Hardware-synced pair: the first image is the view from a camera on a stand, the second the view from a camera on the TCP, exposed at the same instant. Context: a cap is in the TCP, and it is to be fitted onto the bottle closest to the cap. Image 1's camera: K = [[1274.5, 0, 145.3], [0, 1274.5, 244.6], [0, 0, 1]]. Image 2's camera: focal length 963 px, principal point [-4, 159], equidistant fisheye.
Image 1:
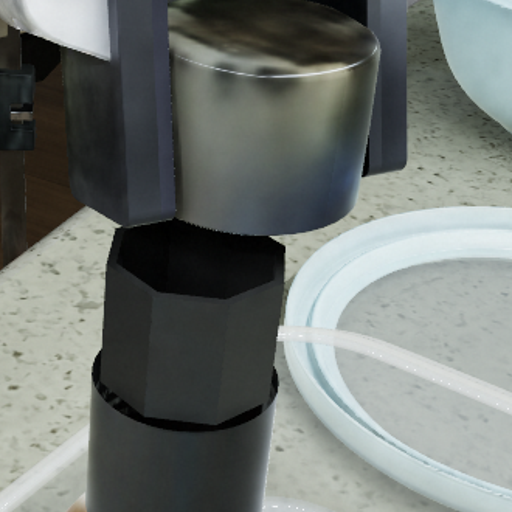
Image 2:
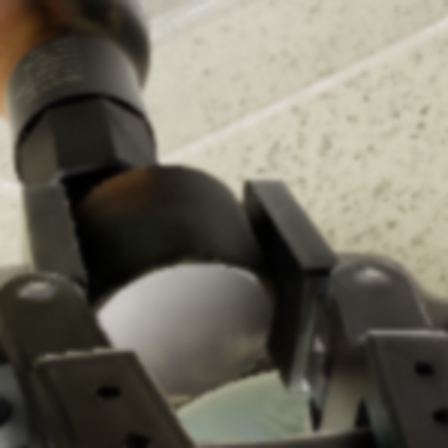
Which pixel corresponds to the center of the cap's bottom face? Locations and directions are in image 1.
[245, 184]
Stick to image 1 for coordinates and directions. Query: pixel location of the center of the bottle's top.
[197, 254]
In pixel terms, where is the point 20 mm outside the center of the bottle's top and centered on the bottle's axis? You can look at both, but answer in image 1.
[209, 134]
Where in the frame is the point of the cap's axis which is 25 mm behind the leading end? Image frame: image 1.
[263, 27]
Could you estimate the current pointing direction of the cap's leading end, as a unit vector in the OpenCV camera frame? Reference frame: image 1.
[-0.06, 0.86, 0.51]
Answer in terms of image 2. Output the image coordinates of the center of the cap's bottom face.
[154, 240]
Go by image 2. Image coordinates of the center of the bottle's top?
[100, 220]
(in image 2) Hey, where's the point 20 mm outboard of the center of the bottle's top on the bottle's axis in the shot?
[115, 291]
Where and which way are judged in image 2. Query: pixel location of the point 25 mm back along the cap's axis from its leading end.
[179, 338]
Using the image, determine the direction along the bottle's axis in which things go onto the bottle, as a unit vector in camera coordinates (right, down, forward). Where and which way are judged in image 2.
[-0.04, -0.56, 0.83]
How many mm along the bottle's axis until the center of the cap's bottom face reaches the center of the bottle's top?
9.4 mm
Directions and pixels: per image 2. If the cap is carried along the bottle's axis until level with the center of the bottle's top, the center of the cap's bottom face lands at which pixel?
[145, 208]
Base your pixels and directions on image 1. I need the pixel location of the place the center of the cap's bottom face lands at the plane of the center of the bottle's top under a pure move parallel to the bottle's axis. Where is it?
[239, 238]
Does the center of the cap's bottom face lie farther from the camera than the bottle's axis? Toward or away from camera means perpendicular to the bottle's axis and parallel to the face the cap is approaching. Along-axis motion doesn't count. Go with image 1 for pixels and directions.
Yes
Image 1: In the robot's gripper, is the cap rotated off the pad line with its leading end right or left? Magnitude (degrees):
Left, 1°
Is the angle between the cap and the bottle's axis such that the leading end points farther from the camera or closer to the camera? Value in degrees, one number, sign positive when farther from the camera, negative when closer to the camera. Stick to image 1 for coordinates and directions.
0
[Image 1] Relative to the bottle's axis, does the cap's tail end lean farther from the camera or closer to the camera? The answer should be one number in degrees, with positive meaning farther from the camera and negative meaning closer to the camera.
0
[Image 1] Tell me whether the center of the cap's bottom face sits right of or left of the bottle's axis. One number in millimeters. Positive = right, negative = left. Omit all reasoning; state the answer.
6.0
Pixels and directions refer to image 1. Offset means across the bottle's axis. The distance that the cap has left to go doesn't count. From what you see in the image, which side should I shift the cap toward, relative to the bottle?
The left
